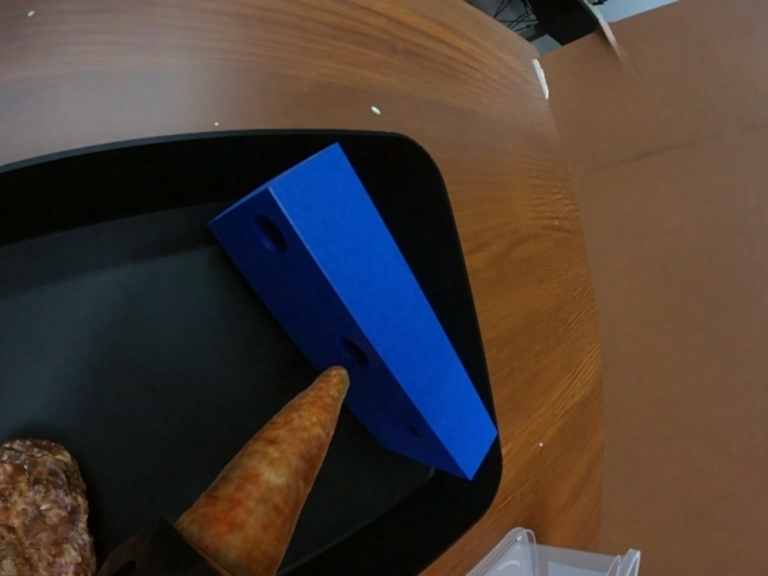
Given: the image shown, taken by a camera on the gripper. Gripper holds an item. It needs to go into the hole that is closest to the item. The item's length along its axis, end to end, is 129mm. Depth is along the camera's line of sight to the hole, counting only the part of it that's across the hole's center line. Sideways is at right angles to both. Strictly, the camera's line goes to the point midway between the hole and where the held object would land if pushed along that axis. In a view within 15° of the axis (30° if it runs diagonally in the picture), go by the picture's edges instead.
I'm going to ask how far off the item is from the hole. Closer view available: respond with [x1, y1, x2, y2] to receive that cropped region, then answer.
[210, 290, 400, 480]
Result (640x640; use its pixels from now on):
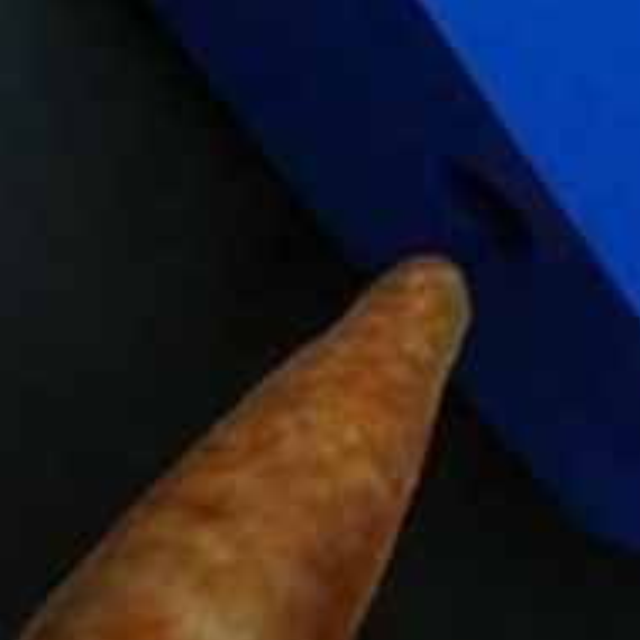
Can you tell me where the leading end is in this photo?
(444, 268)
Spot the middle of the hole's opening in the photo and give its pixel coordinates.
(477, 208)
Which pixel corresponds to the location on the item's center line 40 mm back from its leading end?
(248, 581)
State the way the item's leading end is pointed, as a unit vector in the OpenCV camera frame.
[0.29, -0.43, 0.86]
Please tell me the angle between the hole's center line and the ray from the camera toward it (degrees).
69 degrees
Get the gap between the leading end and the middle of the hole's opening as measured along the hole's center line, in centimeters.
0.43 cm
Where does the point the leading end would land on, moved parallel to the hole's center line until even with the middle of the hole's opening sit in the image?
(471, 237)
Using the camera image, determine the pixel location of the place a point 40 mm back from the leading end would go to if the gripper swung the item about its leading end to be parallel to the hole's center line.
(170, 585)
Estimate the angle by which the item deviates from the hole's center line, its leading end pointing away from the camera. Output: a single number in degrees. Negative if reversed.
27
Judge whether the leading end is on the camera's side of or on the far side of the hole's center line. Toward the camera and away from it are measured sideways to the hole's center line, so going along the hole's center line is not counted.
far side
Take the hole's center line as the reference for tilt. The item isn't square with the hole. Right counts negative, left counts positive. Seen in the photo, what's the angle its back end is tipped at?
-6°
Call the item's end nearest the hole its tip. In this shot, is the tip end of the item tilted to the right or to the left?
It's tilted to the left.
